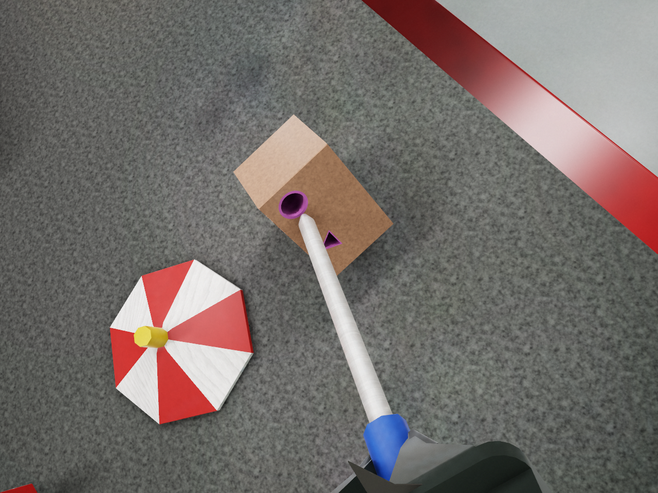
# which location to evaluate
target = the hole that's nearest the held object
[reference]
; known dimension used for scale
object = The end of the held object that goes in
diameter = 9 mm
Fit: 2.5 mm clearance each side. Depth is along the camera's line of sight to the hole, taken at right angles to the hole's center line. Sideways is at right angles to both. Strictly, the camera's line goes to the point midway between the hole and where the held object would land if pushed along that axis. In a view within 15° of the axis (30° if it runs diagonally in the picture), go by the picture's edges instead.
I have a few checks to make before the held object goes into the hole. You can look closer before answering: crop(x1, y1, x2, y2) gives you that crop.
crop(230, 170, 330, 270)
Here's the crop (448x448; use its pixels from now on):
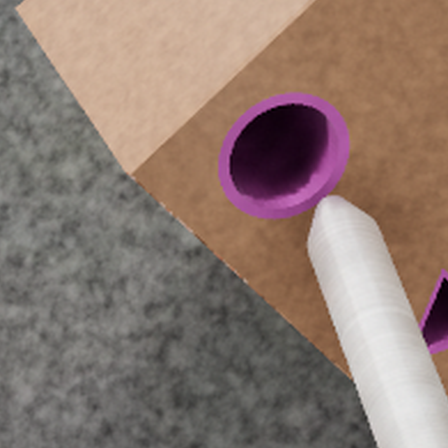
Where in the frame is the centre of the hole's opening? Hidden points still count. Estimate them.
[284, 156]
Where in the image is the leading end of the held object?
[331, 207]
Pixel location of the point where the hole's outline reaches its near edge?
[253, 118]
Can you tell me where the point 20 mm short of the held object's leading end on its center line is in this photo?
[368, 306]
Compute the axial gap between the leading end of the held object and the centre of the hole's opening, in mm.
2
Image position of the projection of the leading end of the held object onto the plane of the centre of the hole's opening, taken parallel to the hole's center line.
[324, 199]
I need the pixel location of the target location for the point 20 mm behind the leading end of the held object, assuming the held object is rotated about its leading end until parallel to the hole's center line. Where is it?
[394, 287]
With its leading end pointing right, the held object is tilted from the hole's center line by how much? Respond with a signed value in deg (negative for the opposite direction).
11
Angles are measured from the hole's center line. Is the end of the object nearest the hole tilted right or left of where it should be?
right
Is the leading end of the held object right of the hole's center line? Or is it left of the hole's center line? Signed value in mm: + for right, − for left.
1
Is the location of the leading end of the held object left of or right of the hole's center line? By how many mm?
1 mm right
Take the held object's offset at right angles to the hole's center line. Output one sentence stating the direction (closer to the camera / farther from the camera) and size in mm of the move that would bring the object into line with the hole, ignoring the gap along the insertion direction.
Move it 9 mm closer to the camera.
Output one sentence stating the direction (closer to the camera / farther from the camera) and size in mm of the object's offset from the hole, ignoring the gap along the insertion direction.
The object is 9 mm farther from the camera.
